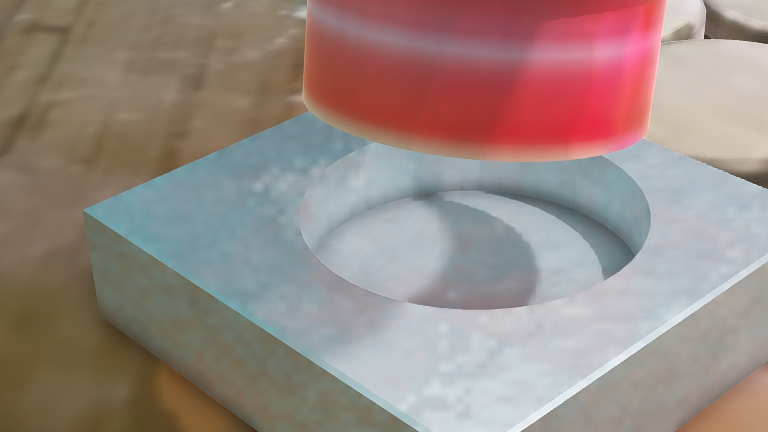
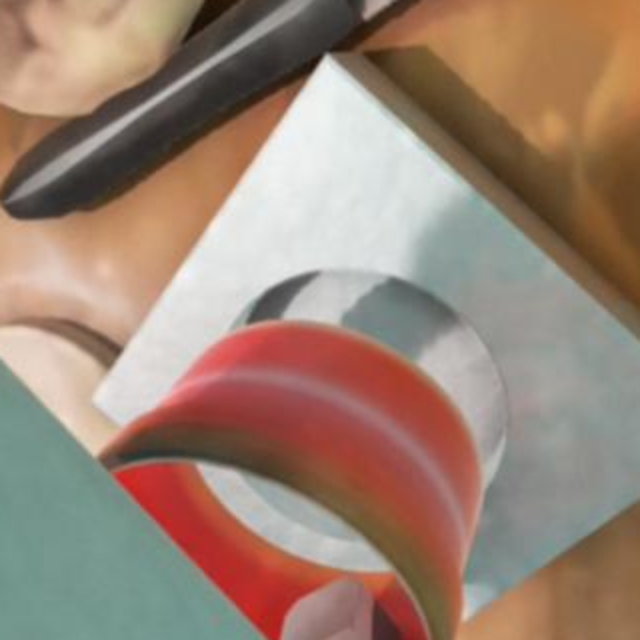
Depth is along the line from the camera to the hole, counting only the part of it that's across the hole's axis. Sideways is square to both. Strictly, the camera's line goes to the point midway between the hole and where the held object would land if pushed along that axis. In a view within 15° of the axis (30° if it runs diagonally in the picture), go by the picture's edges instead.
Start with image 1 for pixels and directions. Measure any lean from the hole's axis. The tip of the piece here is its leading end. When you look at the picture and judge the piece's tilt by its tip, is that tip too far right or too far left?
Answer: The tip is too far left.
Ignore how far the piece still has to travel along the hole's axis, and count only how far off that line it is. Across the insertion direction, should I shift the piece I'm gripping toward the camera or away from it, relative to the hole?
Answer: I should shift it away from the camera.
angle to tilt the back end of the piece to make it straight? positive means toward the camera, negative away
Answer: +11°
